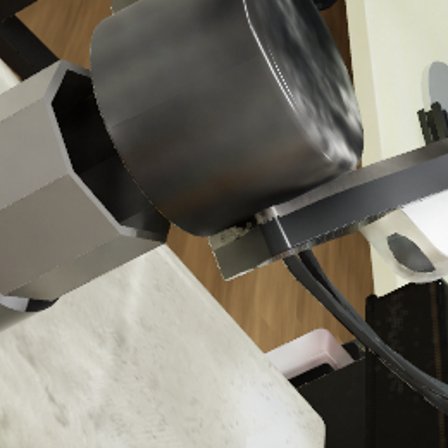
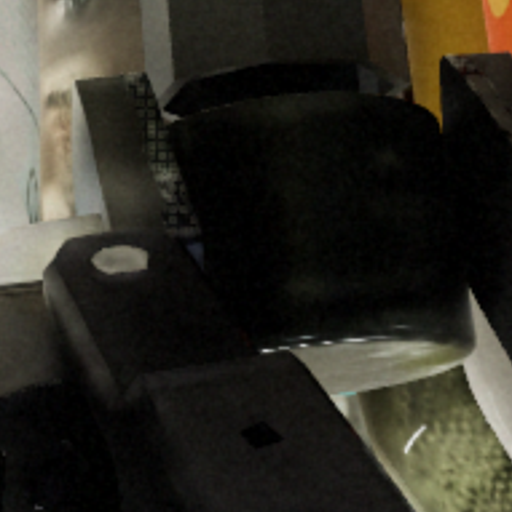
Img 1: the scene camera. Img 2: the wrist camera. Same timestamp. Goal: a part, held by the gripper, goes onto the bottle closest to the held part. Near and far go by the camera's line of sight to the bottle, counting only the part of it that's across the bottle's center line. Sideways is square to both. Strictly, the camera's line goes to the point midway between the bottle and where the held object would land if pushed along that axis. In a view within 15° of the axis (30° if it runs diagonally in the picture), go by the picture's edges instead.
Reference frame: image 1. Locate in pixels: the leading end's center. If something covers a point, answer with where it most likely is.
x=160, y=128

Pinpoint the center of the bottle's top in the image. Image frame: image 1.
x=114, y=152

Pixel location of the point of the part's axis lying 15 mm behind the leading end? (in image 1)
x=252, y=85

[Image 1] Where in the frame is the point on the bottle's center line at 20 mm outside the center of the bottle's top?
x=232, y=88

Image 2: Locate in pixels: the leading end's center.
x=281, y=143

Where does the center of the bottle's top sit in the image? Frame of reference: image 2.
x=277, y=97

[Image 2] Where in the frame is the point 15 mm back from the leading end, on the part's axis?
x=302, y=282

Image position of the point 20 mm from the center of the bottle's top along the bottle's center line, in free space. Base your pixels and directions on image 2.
x=295, y=277

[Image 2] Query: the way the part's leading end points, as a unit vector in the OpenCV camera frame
[-0.08, -0.91, 0.40]

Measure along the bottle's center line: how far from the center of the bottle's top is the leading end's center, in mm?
6.2 mm

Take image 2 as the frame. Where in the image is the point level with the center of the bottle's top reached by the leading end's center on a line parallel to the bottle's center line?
x=275, y=88

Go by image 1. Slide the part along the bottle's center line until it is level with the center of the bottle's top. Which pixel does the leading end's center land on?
x=125, y=147

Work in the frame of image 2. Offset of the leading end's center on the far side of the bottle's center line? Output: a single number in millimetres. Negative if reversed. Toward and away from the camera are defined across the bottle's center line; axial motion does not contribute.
-3.7

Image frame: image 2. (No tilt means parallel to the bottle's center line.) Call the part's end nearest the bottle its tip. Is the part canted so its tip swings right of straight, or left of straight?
Left

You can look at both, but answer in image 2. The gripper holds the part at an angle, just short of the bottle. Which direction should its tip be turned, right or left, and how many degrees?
Right, 3 degrees

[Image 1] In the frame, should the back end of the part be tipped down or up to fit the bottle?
up

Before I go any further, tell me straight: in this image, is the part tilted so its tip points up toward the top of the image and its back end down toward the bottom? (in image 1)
Yes

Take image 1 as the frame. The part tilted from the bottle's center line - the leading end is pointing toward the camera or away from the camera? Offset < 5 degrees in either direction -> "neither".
neither
